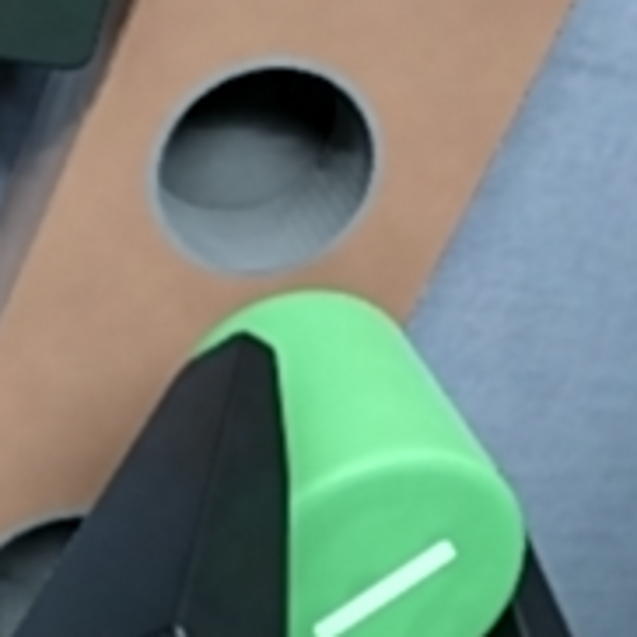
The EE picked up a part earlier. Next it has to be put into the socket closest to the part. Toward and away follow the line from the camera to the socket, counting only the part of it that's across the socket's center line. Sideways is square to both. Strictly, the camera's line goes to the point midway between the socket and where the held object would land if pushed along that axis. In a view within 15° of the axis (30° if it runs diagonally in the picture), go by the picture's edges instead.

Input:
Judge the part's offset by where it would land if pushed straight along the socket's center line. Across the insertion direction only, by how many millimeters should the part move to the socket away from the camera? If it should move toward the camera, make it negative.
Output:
-9.5 mm

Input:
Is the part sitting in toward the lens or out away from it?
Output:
out

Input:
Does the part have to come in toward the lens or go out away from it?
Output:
in

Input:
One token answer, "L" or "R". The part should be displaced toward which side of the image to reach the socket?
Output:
R

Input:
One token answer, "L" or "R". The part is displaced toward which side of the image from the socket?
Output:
L

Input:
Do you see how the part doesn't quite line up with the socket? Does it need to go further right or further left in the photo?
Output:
It needs to go further right.
